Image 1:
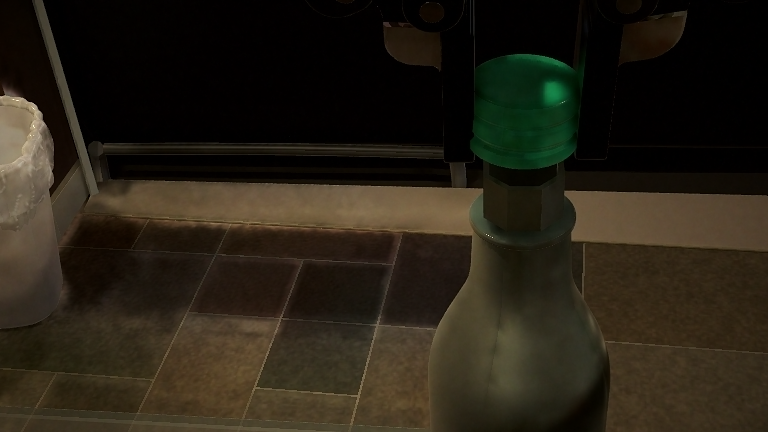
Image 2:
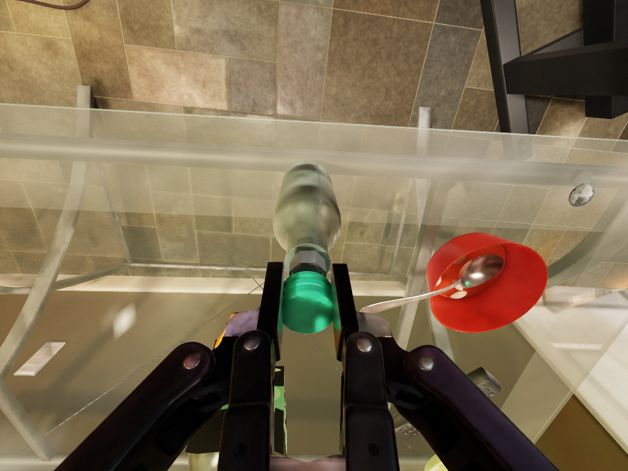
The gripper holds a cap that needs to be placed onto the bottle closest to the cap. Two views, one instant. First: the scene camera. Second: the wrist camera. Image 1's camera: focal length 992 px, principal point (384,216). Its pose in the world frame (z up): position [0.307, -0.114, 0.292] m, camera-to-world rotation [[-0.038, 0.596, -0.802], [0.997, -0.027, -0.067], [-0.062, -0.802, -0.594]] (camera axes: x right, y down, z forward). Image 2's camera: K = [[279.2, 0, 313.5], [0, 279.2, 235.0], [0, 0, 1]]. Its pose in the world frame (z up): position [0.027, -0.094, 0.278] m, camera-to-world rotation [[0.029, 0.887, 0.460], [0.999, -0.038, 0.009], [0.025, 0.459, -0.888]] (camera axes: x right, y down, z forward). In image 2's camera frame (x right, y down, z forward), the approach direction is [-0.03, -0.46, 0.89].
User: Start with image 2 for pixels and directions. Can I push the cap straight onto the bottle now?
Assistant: No. Move the cap 1.7 mm closer to the camera. Then guide it straight on.
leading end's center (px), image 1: (521,138)
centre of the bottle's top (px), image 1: (523,166)
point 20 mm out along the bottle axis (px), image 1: (525,92)
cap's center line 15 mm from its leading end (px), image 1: (524,81)
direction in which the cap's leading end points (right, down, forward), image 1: [0.04, 0.80, 0.60]
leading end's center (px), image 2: (306,292)
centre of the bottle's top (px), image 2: (307,278)
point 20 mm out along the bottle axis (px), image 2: (307,305)
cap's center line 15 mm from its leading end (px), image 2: (307,314)
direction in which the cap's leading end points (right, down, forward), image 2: [-0.05, -0.47, 0.88]
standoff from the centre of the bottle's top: 8.8 mm
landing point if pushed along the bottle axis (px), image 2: (306,281)
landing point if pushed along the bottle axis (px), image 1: (520,170)
